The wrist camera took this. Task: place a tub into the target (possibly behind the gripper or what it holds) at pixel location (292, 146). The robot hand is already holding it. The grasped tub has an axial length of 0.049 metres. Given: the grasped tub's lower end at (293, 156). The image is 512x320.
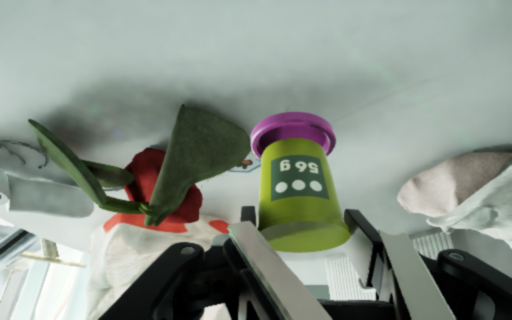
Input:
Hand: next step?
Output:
Swing the tub's tail end 2 degrees further from the camera, pivoting on its leading end. Then push it straight in.
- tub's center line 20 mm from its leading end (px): (295, 186)
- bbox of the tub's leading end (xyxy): [261, 136, 325, 172]
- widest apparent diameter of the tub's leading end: 64 px
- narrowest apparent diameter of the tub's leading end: 35 px
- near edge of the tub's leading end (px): (292, 137)
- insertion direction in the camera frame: [0.03, -0.86, 0.51]
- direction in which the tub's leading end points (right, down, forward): [0.01, -0.84, 0.54]
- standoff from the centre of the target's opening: 6.2 mm
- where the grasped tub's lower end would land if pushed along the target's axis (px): (292, 147)
